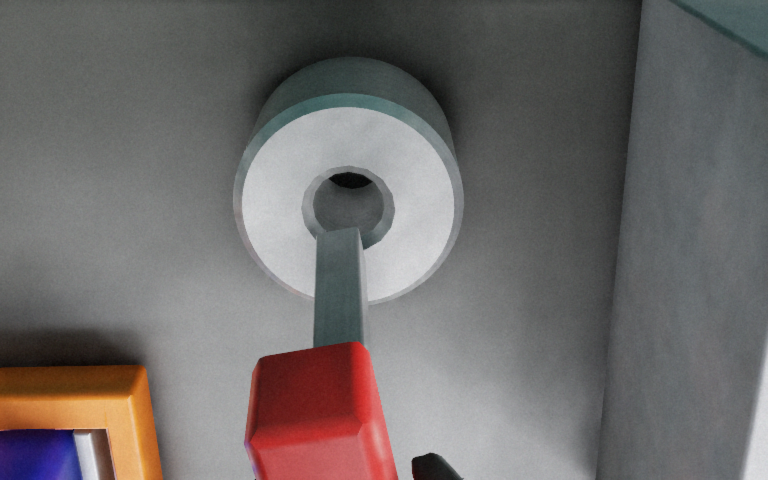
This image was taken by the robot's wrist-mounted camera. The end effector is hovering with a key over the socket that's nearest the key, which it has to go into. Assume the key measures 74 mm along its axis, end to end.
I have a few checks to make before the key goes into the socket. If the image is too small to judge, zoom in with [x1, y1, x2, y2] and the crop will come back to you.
[220, 130, 470, 380]
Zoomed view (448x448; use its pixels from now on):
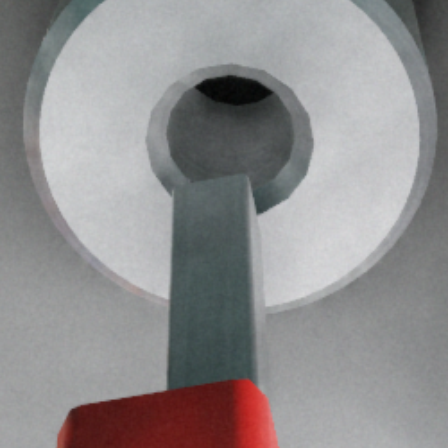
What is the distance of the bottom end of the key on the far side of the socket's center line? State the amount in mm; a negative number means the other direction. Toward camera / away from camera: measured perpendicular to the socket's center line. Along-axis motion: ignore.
5
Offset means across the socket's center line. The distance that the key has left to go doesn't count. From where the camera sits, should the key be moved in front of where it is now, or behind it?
in front
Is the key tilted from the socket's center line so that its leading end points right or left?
left
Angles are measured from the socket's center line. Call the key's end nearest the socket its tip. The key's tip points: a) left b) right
a
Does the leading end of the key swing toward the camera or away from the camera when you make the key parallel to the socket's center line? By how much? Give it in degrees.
away, 5.7 deg
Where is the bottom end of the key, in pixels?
(216, 209)
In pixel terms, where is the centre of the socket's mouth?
(229, 142)
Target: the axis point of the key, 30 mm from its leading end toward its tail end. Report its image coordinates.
(219, 386)
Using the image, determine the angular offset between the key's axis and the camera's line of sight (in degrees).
31.2 deg
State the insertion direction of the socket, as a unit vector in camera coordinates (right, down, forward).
[0.00, -0.42, 0.91]
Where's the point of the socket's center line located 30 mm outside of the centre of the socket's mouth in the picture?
(219, 274)
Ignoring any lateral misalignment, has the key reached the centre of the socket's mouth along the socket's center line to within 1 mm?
no
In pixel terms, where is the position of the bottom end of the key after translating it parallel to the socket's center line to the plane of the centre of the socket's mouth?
(218, 187)
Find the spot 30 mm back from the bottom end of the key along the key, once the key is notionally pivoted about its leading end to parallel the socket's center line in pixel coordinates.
(203, 356)
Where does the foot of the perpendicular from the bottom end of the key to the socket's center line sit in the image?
(228, 163)
